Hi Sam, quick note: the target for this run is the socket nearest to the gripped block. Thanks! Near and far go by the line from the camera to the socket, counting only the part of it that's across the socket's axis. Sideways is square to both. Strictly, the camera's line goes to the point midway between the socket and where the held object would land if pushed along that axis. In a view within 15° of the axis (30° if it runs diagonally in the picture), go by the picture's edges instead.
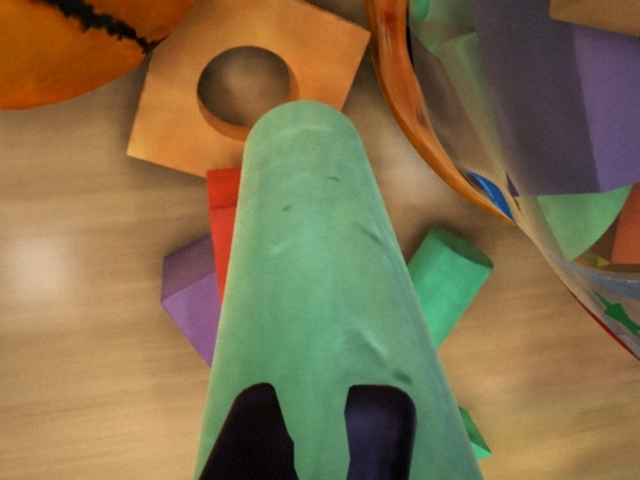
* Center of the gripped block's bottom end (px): (303, 158)
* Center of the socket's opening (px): (248, 96)
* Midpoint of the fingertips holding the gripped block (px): (348, 478)
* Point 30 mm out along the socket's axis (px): (257, 119)
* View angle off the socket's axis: 15°
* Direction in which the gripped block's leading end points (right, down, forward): [-0.07, -0.49, 0.87]
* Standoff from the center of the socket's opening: 56.3 mm
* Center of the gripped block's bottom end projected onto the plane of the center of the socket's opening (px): (277, 108)
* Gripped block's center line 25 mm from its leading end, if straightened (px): (320, 189)

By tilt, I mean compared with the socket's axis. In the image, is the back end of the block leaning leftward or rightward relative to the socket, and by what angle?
Leftward, 8°

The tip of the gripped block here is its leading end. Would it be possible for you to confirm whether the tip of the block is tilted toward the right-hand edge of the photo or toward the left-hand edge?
It is tilted toward the right-hand edge.

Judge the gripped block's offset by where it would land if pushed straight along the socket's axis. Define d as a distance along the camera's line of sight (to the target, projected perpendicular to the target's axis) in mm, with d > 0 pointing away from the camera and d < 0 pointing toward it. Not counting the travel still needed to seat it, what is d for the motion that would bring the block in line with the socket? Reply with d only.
-9.0

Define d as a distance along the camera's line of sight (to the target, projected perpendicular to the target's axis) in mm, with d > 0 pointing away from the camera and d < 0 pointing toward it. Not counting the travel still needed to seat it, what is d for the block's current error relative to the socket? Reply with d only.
9.0

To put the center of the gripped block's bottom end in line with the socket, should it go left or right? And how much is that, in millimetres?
8.3 mm left

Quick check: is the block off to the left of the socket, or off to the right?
It's off to the right.
